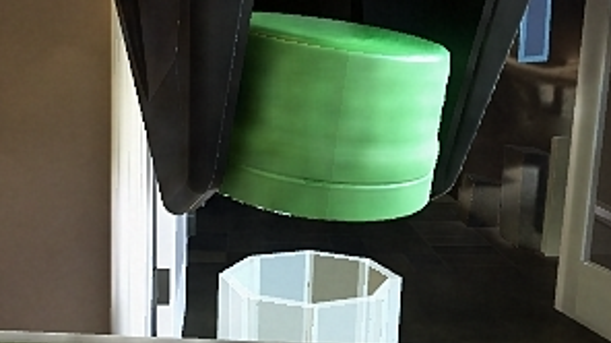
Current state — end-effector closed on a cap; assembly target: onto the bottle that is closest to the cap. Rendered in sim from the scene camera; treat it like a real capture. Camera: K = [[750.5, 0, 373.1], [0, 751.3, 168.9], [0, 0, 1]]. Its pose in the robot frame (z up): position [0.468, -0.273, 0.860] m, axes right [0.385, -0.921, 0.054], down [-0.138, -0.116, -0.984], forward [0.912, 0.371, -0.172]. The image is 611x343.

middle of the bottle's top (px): (311, 276)
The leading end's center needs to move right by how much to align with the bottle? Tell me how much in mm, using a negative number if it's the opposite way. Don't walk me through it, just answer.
0.1
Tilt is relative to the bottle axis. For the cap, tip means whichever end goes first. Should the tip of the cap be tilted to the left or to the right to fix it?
The tip should be tilted to the right.
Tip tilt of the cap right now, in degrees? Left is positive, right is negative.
+5°
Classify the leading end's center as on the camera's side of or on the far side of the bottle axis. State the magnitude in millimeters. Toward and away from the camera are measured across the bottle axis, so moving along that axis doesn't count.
camera's side, 0.2 mm
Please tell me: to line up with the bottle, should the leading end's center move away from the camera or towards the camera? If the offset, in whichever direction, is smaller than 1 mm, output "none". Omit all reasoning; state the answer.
none
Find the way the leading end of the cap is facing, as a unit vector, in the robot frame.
[0.06, 0.13, -0.99]
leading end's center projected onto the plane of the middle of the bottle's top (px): (310, 276)
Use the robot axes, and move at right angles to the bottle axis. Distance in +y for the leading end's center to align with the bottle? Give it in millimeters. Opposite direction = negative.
0.0
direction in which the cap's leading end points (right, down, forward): [-0.15, 0.95, 0.27]
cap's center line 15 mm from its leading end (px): (333, 45)
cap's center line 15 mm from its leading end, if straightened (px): (320, 42)
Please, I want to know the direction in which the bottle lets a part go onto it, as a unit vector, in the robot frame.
[0.00, 0.00, -1.00]
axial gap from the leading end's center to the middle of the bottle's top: 11.2 mm
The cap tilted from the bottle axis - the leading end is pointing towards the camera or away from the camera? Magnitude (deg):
away, 6°
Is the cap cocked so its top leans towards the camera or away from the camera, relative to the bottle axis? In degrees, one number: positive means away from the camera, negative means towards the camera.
-6
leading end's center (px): (314, 179)
